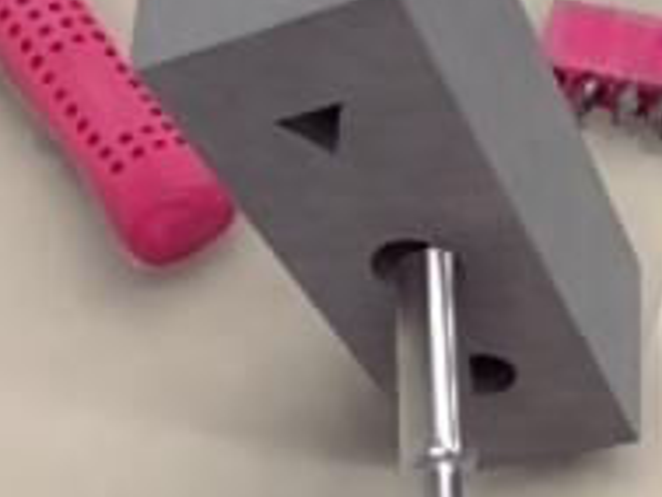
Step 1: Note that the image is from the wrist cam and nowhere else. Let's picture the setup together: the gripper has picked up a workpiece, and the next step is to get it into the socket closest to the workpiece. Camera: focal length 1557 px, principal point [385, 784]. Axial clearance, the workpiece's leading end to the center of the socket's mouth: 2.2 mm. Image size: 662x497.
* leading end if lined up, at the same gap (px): [408, 277]
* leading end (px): [430, 270]
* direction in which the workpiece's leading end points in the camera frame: [-0.03, -0.94, 0.33]
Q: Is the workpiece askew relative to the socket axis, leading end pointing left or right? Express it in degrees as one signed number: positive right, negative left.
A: -5
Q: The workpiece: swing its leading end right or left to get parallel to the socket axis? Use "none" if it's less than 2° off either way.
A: right
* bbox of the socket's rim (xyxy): [370, 239, 448, 289]
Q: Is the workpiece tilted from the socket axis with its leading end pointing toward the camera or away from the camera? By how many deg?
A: away, 1°
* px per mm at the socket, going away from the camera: 4.4
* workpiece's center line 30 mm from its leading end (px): [438, 452]
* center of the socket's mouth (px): [409, 265]
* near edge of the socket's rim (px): [410, 239]
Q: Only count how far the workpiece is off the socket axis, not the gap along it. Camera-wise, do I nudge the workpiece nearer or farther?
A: farther
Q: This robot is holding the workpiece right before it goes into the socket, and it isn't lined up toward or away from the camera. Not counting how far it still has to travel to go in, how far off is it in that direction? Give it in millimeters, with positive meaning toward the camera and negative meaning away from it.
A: +2.0 mm
